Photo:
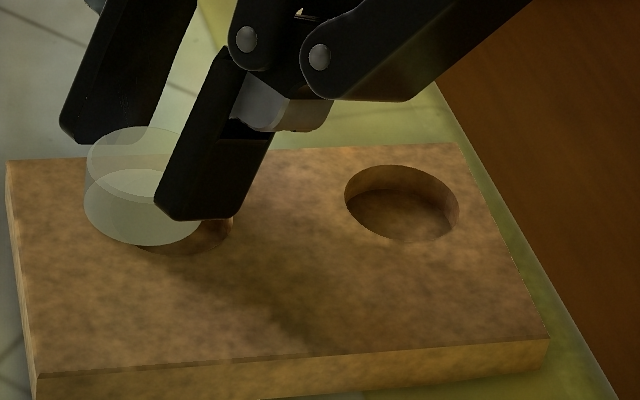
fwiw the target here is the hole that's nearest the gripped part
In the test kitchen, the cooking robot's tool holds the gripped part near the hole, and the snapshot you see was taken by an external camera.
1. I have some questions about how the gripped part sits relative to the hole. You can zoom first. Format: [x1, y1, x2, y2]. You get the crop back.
[30, 30, 320, 320]
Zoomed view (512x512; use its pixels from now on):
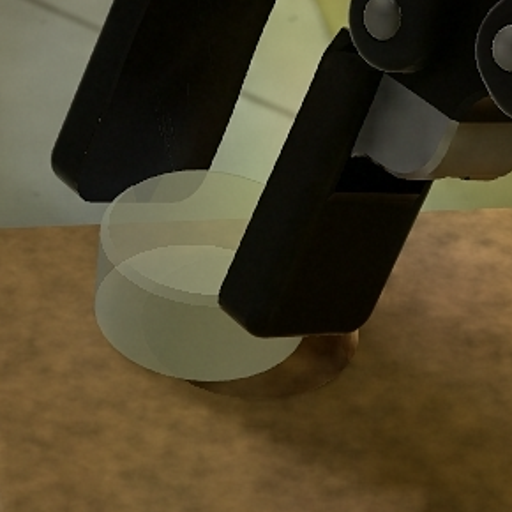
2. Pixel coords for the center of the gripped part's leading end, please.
[201, 310]
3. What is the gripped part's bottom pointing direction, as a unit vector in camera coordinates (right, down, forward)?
[-0.15, 0.77, 0.62]
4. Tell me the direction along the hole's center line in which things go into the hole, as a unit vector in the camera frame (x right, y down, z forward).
[-0.15, 0.75, 0.64]
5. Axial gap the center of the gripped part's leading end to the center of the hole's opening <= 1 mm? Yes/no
Yes
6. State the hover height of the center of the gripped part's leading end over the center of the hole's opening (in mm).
0.7 mm
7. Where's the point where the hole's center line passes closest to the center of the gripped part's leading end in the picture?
[251, 320]
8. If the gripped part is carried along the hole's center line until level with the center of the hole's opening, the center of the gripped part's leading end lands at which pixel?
[200, 314]
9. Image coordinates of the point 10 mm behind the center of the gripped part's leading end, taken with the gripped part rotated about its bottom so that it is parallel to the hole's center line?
[207, 250]
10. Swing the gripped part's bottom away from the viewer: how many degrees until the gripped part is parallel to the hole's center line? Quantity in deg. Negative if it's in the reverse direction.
1
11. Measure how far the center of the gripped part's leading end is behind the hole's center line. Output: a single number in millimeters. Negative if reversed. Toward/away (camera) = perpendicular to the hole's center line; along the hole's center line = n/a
0.9
